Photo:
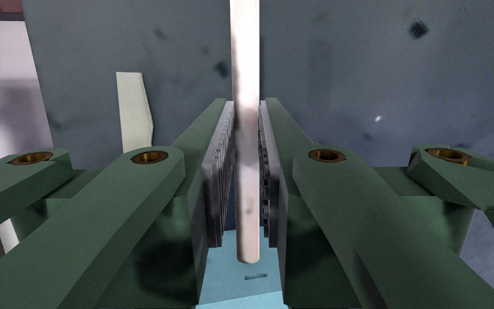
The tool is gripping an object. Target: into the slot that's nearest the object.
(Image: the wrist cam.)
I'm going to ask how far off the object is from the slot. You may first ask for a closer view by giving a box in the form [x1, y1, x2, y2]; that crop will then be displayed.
[190, 169, 330, 309]
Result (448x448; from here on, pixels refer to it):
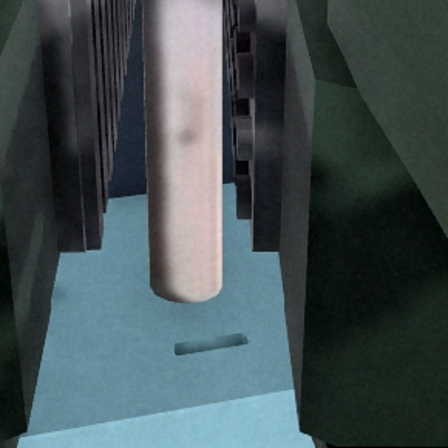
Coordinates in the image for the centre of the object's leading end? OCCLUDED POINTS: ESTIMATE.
(186, 301)
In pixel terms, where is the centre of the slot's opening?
(210, 344)
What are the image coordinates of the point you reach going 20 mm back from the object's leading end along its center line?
(184, 188)
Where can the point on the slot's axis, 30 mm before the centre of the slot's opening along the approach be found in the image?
(210, 187)
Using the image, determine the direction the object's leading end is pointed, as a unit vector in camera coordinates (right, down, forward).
[0.01, 0.96, 0.28]
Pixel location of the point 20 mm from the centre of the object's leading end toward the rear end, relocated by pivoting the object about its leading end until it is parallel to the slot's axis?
(184, 190)
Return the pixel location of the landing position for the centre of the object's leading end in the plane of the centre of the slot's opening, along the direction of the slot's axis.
(186, 368)
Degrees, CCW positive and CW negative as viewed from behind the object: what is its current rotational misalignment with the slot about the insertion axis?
-14.0°
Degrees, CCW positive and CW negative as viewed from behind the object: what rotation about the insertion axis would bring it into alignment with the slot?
14.0°
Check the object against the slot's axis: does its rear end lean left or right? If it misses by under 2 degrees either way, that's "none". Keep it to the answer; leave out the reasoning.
none
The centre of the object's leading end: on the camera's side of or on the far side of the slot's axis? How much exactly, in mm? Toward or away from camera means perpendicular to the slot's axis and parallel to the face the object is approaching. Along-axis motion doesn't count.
5.6 mm to the camera's side
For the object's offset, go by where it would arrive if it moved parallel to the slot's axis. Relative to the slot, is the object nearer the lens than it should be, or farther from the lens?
Nearer
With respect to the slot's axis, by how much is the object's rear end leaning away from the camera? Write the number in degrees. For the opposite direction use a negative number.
+1.3
